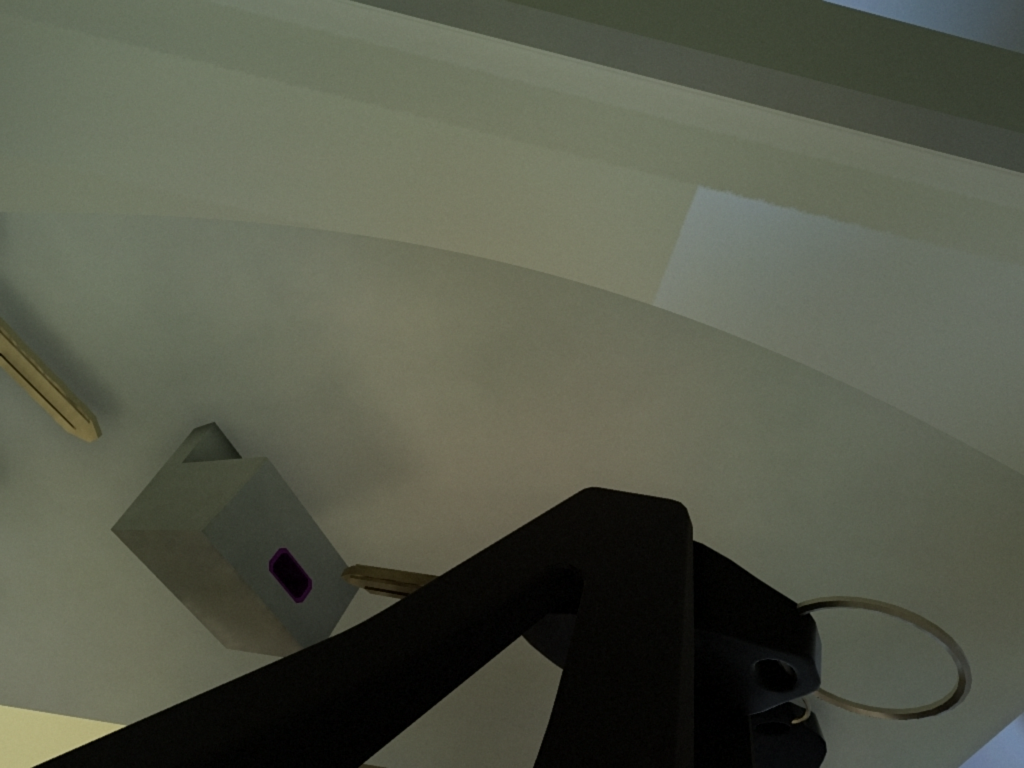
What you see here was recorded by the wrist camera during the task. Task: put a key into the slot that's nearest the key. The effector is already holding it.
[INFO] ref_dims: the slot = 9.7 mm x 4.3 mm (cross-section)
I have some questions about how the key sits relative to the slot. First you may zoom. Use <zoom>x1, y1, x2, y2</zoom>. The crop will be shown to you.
<zoom>160, 430, 420, 690</zoom>
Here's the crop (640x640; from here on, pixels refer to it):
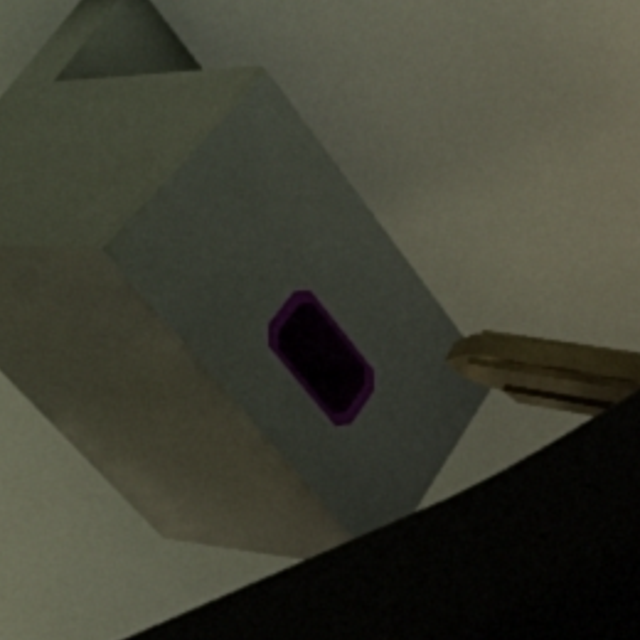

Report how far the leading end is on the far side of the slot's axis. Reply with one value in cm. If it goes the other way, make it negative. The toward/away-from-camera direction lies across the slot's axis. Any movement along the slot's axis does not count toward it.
0.01

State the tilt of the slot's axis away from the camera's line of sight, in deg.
41.5

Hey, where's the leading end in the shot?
(460, 360)

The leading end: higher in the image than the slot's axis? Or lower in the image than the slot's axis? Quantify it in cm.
0.04 cm higher

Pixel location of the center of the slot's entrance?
(323, 358)

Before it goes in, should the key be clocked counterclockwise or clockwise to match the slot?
clockwise

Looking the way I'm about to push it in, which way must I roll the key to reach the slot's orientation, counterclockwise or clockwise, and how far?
Clockwise, 13.1°.

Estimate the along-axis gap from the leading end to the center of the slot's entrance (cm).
1.44

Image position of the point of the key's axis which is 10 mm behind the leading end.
(561, 376)

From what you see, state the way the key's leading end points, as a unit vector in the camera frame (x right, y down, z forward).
[-0.85, 0.05, 0.52]

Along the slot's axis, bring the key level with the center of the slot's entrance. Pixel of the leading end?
(325, 352)

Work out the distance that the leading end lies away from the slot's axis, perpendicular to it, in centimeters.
0.05
